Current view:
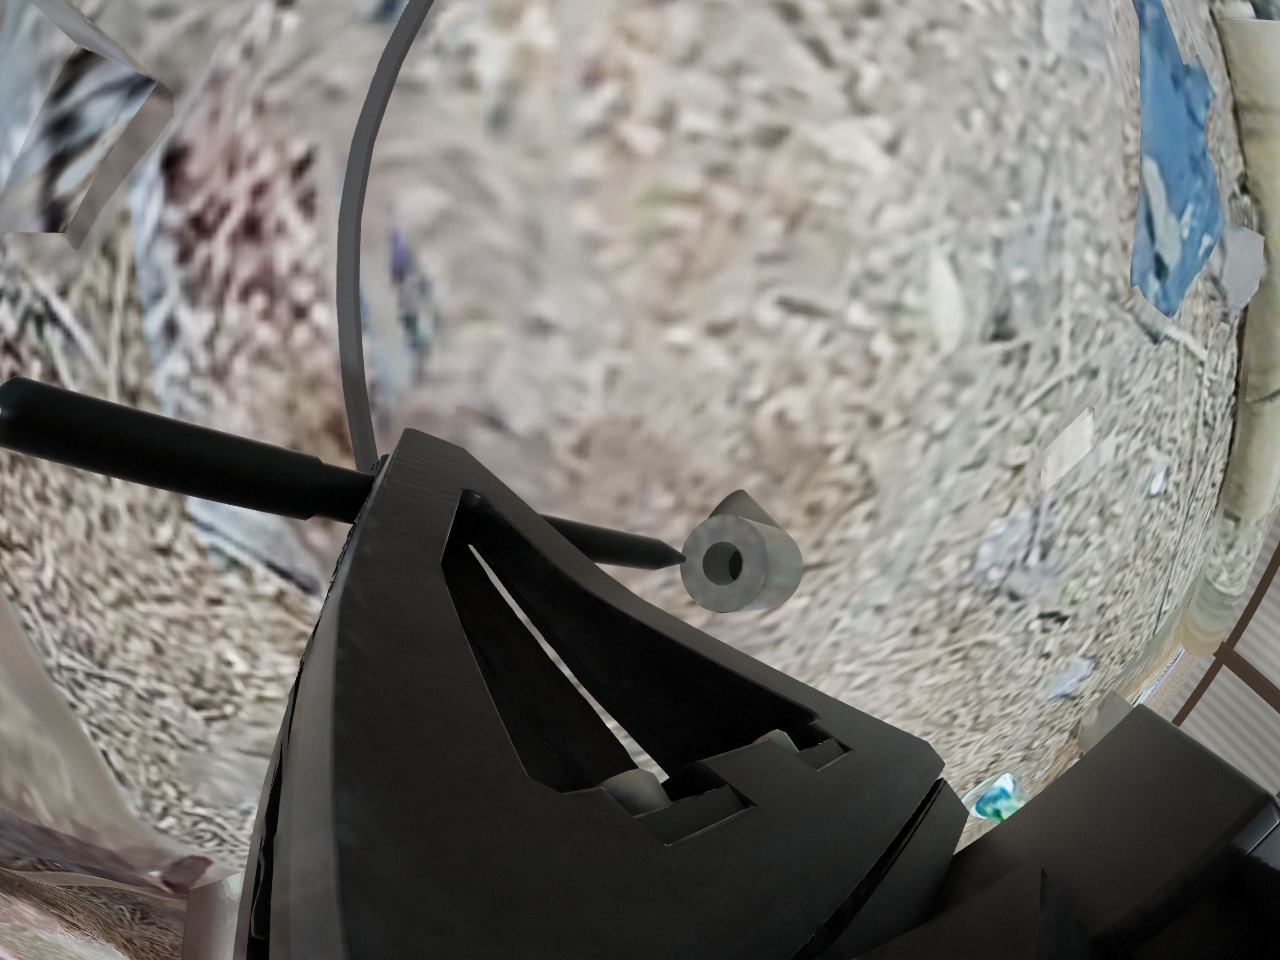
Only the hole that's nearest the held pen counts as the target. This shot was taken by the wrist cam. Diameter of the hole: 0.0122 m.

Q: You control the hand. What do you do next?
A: Swing the held pen's back end 5° to the near side, pivoting on its leading end. Then slide it straight in.
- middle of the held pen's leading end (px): (686, 559)
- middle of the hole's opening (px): (722, 563)
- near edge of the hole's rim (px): (742, 565)
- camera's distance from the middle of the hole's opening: 15.5 cm
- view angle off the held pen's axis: 34°
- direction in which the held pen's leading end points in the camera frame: [0.61, 0.20, 0.76]
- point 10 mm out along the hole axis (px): (706, 561)
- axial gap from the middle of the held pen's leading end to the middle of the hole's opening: 20.6 mm
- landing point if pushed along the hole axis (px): (722, 563)
